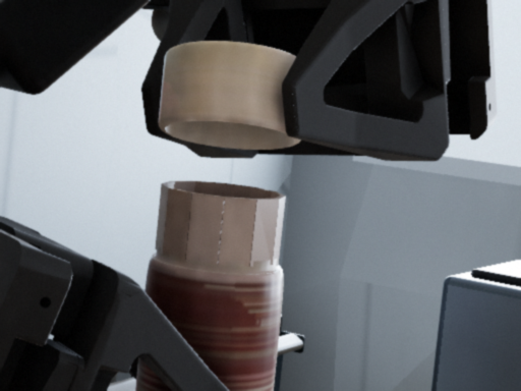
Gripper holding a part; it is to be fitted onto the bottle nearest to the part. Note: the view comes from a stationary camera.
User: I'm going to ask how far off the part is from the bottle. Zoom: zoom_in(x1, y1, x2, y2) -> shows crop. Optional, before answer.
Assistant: zoom_in(110, 10, 360, 260)
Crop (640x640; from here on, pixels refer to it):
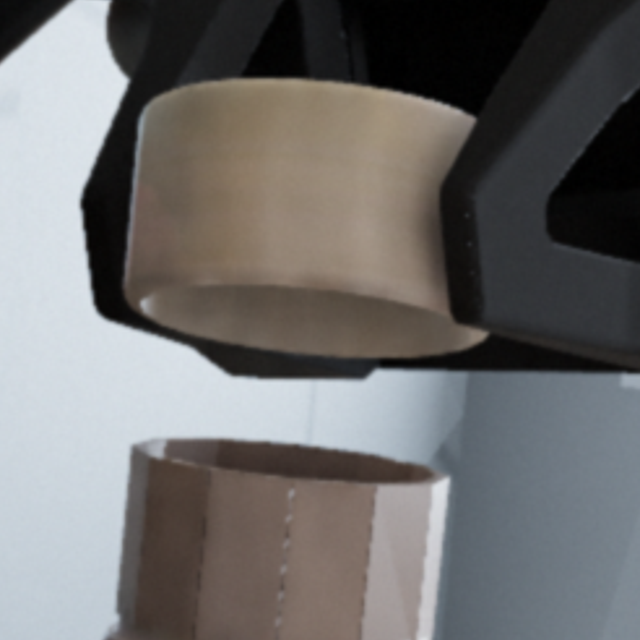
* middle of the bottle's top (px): (290, 459)
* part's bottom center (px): (306, 323)
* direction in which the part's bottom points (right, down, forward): [-0.09, 0.99, -0.14]
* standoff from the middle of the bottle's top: 14.7 mm
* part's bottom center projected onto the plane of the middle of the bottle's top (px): (294, 459)
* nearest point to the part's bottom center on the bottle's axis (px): (303, 323)
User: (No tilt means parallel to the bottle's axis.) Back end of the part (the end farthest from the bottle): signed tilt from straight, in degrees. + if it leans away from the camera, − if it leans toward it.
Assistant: 15.0°
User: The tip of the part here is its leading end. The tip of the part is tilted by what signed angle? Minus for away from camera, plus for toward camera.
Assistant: +15.0°
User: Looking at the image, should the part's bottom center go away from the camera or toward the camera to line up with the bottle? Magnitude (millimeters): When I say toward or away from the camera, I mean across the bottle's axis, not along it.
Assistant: Unclear from this view: somewhere between 7.0 mm toward and 4.0 mm away. I'd look again from closer, or from another side.
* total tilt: 15.0°
